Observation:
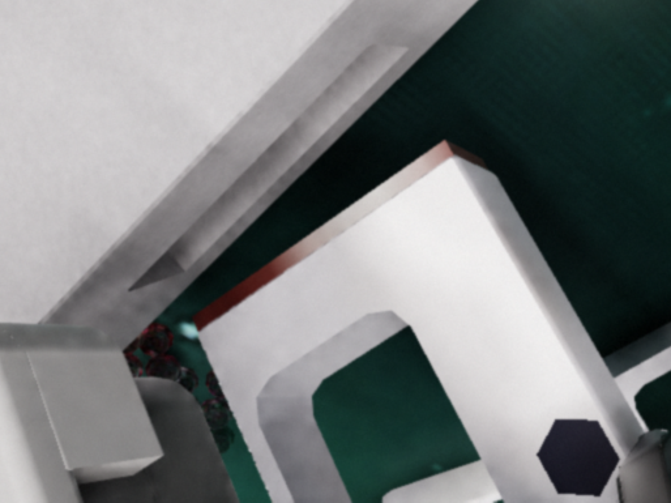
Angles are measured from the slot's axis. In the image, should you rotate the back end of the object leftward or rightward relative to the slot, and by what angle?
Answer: Rightward, 13°
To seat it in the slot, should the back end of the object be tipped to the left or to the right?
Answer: right
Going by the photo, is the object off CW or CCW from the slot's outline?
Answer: It's off 3° CW.
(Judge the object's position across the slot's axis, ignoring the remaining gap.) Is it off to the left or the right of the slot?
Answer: right
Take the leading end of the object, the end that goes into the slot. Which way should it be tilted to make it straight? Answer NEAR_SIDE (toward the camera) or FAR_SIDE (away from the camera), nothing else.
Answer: NEAR_SIDE
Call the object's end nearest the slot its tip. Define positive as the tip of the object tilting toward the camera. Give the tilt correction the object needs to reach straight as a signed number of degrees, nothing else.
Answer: 13
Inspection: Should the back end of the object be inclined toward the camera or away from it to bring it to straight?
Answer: The back end should be inclined 13° away from the camera.
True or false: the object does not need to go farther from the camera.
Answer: True
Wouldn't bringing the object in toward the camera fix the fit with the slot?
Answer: Yes
